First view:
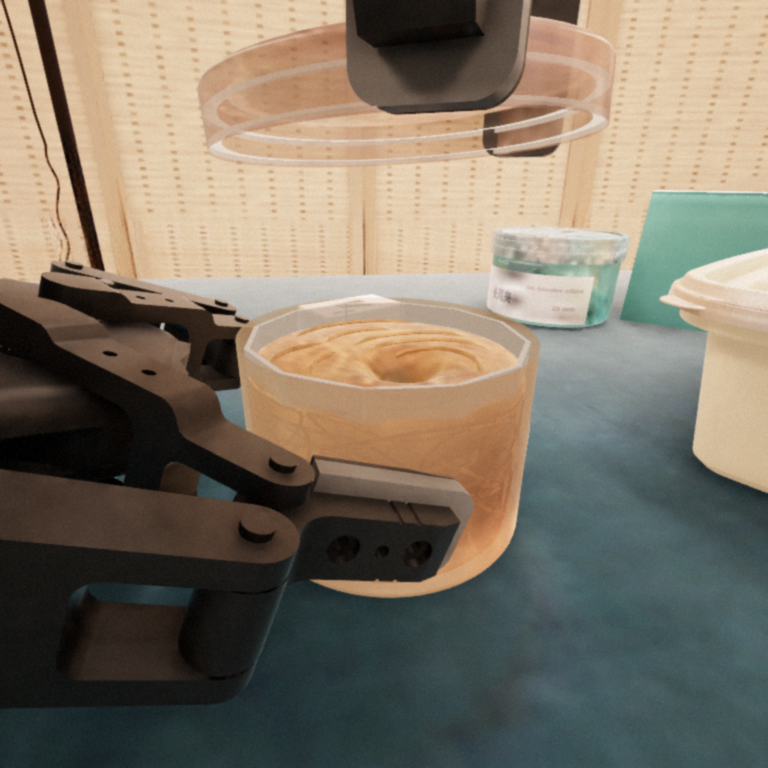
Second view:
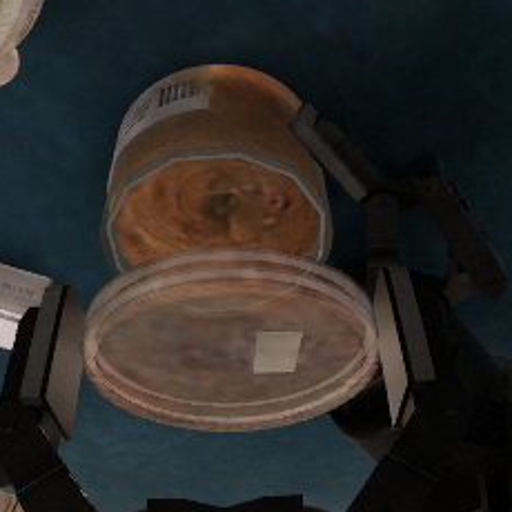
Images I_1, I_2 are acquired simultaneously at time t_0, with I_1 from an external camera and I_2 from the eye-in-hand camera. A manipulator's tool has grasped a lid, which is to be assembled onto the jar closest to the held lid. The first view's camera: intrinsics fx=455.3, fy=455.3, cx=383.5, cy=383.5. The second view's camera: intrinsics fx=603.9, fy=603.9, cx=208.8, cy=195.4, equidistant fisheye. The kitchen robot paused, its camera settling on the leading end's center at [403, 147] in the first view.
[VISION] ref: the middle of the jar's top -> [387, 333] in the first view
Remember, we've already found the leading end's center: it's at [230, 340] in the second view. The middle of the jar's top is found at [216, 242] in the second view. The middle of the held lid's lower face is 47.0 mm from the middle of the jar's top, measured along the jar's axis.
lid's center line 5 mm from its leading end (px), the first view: [402, 123]
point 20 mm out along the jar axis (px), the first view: [389, 262]
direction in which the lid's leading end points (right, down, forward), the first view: [0.06, 0.93, 0.36]
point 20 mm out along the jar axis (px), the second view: [217, 284]
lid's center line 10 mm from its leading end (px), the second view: [230, 369]
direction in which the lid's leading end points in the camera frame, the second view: [0.01, -0.70, 0.71]
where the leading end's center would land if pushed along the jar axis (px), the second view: [227, 232]
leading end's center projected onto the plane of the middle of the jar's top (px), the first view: [397, 340]

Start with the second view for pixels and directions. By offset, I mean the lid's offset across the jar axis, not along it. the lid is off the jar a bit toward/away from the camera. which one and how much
toward, 5.0 mm

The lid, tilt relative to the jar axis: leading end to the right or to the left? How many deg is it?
0°

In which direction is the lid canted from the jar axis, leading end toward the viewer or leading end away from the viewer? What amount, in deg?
5° toward

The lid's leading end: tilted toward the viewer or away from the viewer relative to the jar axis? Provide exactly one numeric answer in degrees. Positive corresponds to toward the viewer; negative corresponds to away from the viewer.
+5
